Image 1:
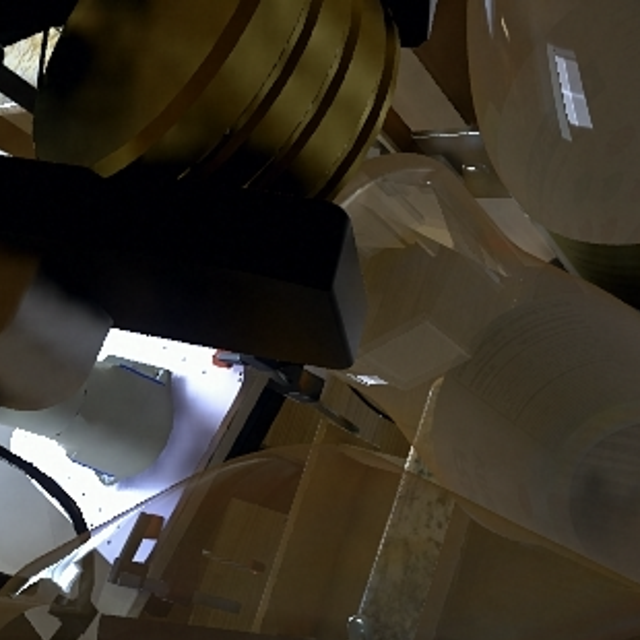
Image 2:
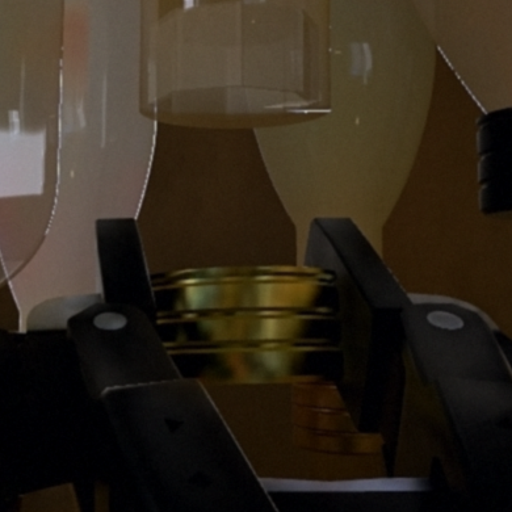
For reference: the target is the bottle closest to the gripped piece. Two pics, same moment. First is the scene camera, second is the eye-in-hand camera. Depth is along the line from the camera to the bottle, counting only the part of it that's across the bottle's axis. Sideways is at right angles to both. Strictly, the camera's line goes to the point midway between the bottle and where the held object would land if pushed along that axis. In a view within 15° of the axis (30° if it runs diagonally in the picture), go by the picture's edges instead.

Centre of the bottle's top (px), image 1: [364, 257]
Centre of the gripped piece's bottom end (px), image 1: [266, 130]
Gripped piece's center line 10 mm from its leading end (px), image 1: [198, 70]
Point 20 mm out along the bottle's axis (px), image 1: [275, 183]
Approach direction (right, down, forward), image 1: [0.58, 0.29, 0.76]
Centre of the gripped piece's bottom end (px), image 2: [233, 276]
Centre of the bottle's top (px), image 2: [233, 111]
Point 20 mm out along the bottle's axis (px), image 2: [232, 227]
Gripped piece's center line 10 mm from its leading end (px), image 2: [237, 335]
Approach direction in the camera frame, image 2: [0.03, -0.99, 0.14]
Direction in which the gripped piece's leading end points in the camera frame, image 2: [-0.02, -0.98, 0.22]
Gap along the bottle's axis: 28.0 mm
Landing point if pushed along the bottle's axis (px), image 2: [234, 116]
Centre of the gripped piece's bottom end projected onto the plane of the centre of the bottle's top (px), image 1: [395, 248]
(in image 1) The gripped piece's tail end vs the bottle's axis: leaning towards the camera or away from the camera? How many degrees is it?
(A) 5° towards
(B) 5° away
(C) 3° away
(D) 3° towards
B
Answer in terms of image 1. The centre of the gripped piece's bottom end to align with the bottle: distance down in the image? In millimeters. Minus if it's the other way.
3.7
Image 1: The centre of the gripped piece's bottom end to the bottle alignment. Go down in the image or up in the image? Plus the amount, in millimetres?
3.7 mm down
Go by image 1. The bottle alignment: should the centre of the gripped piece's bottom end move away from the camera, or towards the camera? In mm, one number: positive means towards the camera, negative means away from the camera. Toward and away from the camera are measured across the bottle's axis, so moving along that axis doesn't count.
-3.2
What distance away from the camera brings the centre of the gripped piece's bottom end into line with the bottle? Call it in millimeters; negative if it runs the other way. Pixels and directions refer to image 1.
3.2
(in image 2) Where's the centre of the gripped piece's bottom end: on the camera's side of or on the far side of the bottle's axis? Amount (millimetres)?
4.9 mm to the far side
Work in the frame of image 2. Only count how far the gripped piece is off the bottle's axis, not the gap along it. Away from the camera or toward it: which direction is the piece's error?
Away from the camera.
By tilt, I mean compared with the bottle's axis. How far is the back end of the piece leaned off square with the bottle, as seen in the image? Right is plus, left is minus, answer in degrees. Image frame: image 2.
4°
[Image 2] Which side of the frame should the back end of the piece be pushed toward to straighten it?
Left
